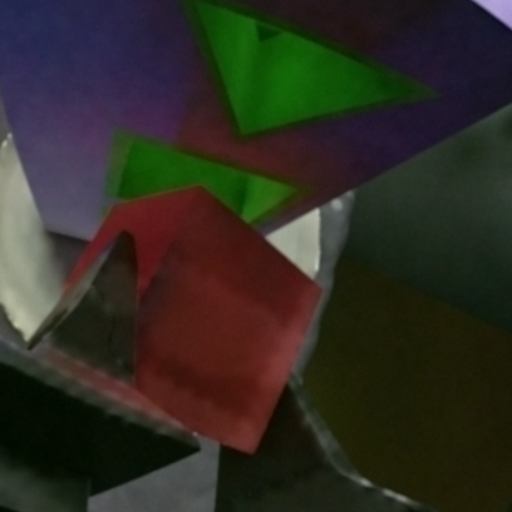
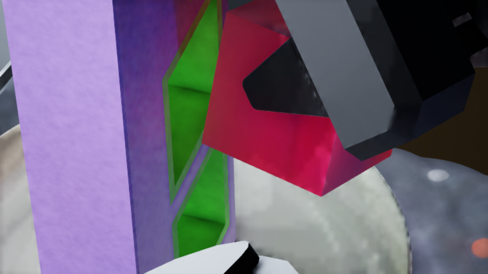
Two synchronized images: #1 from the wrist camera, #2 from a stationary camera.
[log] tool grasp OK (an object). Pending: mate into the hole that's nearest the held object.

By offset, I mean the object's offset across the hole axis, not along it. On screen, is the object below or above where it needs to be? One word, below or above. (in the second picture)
above

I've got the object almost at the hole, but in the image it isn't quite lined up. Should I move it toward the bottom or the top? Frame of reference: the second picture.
bottom

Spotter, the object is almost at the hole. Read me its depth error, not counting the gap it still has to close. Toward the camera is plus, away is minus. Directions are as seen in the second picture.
+6 mm

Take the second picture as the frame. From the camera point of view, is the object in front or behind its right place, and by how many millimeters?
In front, 6 mm

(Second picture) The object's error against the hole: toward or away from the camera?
Toward

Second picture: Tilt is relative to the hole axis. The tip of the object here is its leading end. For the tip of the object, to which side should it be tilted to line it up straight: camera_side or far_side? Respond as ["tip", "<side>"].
["tip", "camera_side"]

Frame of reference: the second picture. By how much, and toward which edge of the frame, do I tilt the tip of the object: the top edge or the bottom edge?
10.3° toward the bottom edge

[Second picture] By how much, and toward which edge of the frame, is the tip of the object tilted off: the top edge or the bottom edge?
10.3° toward the top edge

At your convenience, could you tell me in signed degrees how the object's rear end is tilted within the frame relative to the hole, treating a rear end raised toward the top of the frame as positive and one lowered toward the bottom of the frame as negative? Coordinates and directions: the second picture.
-10.3°

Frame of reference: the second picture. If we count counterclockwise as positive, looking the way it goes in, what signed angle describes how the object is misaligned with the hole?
-21.9°

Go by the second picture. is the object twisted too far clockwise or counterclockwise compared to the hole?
clockwise

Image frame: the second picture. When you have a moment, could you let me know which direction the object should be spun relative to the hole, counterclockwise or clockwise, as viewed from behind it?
Counterclockwise
